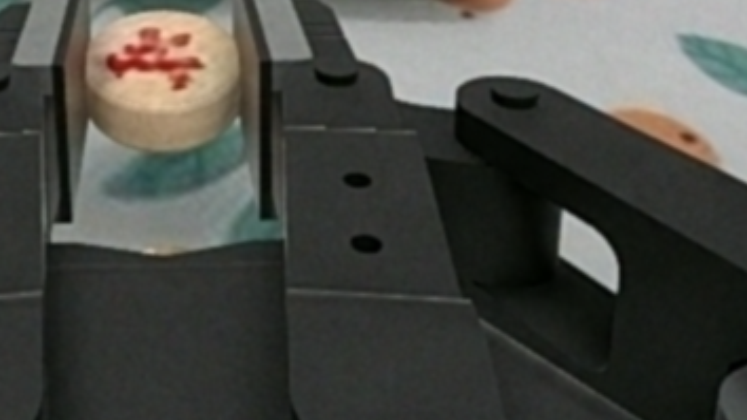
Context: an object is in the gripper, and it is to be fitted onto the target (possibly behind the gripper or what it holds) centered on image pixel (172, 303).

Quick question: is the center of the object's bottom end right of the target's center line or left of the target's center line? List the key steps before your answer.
Lower end at (163, 102), target at (172, 303)
Gap along the axis ≈ 28.0 mm
Pushed straight on, it lands at (166, 231)
Its miss has a component of 5.0 px left
Scale that way ≈ 6.13 px/mm
Offset = 5.0 / 6.13 = 0.8 mm
=> left
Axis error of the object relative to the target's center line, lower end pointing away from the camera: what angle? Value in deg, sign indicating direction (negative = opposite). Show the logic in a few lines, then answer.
If it were straight, the object would be seen about 50° from end-on
It's seen about 51° from end-on
Its top leans 51 - 50 = 1° away from the camera, so its lower end points toward the camera
=> -1
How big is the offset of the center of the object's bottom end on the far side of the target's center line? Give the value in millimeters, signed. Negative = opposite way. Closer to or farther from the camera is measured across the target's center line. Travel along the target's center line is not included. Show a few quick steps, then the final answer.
Lower end at (163, 102), target at (172, 303)
Gap along the axis ≈ 28.0 mm
Pushed straight on, it lands at (166, 231)
Its miss has a component of 71.7 px away from the camera
Scale that way ≈ 4.9 px/mm
Offset = 71.7 / 4.9 = 14.6 mm
=> 14.6
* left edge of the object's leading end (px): (85, 103)
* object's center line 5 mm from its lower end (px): (162, 76)
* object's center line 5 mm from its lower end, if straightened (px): (163, 77)
